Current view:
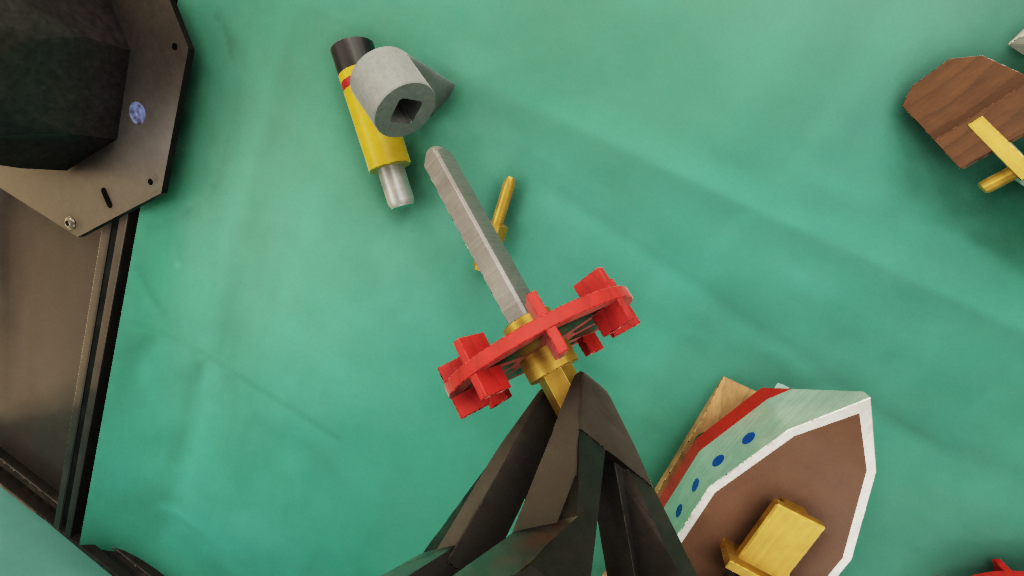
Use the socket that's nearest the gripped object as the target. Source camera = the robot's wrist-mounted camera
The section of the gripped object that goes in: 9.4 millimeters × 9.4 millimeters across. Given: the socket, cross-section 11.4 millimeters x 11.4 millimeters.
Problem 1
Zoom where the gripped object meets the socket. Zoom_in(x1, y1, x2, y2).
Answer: zoom_in(360, 90, 530, 260)
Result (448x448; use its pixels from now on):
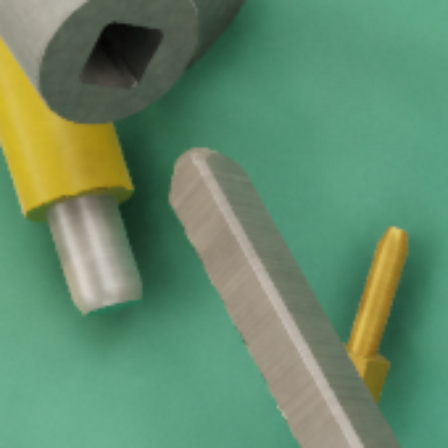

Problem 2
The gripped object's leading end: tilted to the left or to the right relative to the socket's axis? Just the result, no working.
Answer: Right

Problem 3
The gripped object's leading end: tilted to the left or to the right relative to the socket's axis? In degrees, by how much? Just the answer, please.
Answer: Right, 5.2°

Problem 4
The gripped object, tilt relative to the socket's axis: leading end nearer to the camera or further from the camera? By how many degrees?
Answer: Further, 4.4°

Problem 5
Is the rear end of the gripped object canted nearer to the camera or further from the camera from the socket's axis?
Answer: Nearer

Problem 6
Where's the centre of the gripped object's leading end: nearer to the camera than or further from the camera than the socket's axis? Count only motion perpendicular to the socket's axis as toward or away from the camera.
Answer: Further

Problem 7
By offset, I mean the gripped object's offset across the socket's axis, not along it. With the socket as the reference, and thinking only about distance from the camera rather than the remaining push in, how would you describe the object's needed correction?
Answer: Closer to the camera

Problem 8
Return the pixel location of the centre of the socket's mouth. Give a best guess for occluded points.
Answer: x=121, y=56

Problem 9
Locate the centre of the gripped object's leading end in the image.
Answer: x=193, y=162

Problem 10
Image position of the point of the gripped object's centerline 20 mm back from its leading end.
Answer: x=250, y=266

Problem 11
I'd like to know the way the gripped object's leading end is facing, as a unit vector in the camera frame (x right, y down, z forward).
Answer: [-0.46, -0.84, 0.29]

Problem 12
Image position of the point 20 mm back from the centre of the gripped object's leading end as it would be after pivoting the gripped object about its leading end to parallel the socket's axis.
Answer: x=264, y=263

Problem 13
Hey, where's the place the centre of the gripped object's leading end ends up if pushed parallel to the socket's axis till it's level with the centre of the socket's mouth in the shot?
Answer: x=125, y=63
